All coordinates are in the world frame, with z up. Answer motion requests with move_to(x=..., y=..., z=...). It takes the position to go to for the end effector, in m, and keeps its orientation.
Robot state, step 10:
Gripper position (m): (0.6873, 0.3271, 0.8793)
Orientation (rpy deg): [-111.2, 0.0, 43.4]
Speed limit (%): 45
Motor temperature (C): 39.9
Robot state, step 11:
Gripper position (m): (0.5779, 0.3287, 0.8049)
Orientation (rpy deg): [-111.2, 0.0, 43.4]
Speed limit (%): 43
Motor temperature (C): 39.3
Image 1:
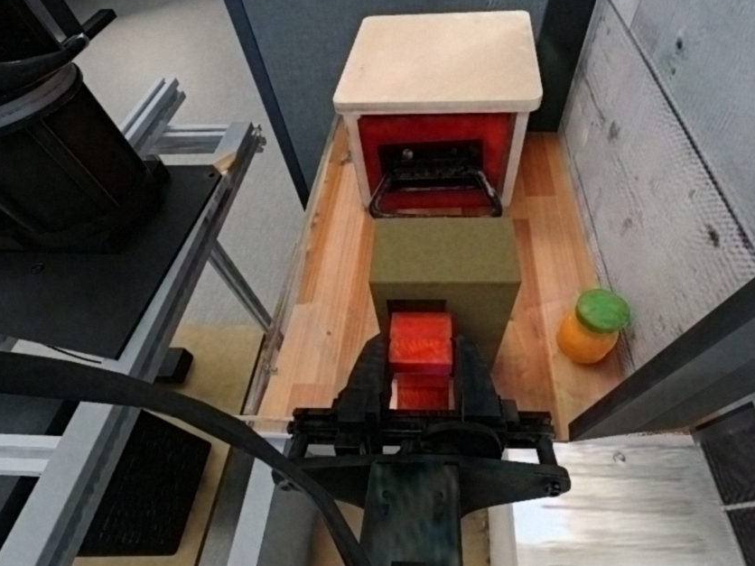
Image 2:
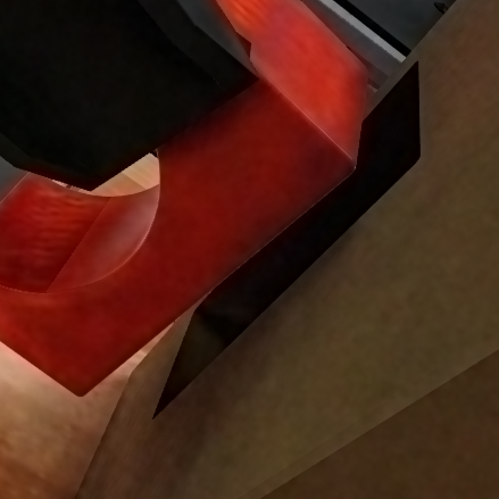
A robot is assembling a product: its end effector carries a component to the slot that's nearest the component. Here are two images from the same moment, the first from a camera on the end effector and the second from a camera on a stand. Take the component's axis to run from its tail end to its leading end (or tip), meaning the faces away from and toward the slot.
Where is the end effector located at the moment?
(0.5779, 0.3287, 0.8049)
